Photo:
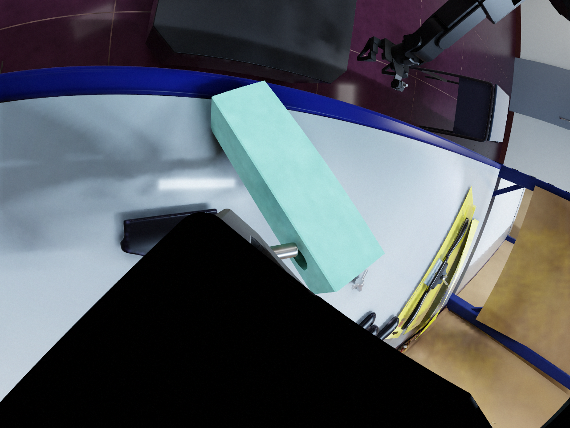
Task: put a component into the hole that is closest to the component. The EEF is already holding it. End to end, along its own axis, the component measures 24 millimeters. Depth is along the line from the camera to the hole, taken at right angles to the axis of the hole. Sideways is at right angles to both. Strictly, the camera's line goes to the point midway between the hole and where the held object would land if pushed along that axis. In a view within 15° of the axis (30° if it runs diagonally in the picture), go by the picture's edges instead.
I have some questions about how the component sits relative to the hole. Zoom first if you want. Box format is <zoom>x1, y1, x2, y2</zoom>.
<zoom>270, 190, 370, 290</zoom>
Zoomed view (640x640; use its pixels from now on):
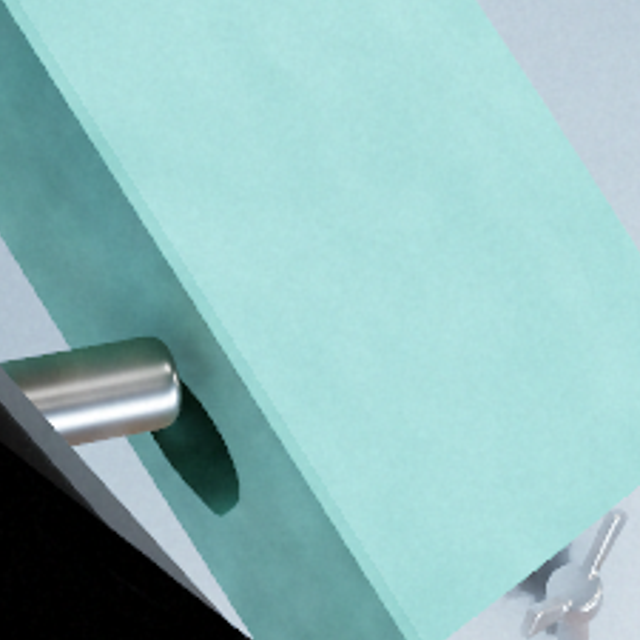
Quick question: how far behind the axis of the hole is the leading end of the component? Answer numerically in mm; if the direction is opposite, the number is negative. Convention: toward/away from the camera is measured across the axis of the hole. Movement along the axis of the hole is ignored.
-5.8
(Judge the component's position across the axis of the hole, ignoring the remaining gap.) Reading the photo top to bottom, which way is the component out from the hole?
Toward the top
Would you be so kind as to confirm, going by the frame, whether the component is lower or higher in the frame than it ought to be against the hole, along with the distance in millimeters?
Higher, 3.0 mm
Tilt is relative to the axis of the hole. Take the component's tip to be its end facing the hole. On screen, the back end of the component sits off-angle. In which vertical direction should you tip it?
Down
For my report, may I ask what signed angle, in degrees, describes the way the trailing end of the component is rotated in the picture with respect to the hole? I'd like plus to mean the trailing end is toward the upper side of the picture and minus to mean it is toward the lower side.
+20°
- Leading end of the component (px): (167, 379)
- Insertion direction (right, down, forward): [0.81, -0.45, 0.37]
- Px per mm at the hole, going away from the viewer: 6.0
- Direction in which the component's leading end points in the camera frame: [0.93, -0.13, 0.34]
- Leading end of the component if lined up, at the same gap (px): (166, 446)
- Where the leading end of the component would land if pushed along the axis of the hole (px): (186, 367)
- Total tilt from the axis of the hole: 20°
